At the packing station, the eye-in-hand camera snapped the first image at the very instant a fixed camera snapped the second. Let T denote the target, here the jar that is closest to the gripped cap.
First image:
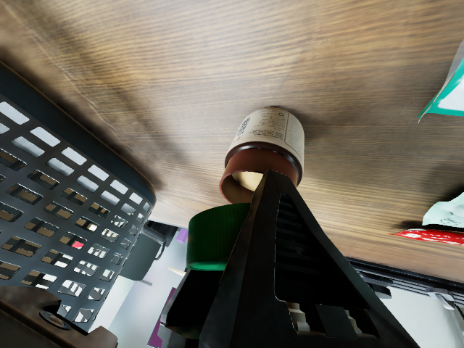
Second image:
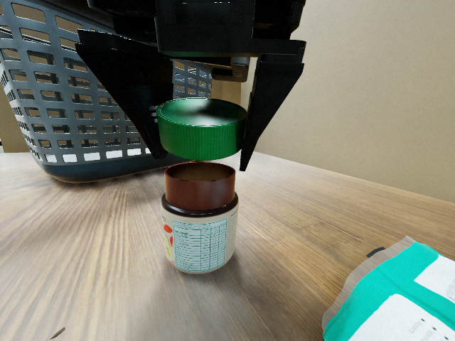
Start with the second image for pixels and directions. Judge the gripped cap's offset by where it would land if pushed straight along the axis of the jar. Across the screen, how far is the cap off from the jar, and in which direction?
2.1 mm to the right
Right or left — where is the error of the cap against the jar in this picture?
Right
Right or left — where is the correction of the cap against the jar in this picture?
Left
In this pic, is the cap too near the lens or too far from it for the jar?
Too far
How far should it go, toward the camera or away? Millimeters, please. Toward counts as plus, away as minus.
+5.0 mm
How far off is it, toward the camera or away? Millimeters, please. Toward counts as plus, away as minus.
-5.0 mm
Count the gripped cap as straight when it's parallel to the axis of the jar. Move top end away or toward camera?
away
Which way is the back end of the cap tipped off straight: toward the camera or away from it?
The back end is tipped toward the camera.
